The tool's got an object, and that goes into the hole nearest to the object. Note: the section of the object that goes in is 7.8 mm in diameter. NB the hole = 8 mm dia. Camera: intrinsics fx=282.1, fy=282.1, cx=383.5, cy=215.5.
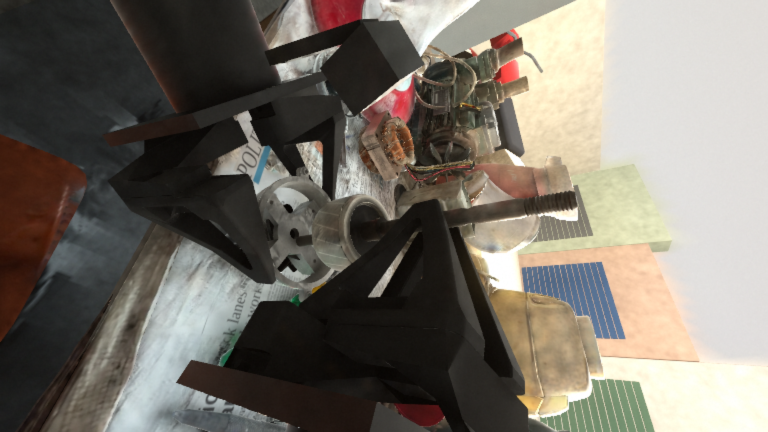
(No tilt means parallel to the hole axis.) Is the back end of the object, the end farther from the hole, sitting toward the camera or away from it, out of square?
Toward the camera
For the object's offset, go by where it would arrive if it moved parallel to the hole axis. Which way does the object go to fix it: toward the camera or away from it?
Toward the camera, 2.4 mm.
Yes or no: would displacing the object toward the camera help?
Yes
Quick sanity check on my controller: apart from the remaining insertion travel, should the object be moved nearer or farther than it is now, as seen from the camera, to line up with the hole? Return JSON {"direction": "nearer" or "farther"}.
{"direction": "nearer"}
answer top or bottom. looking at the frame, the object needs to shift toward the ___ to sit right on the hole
top
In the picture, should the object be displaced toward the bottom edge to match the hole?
No
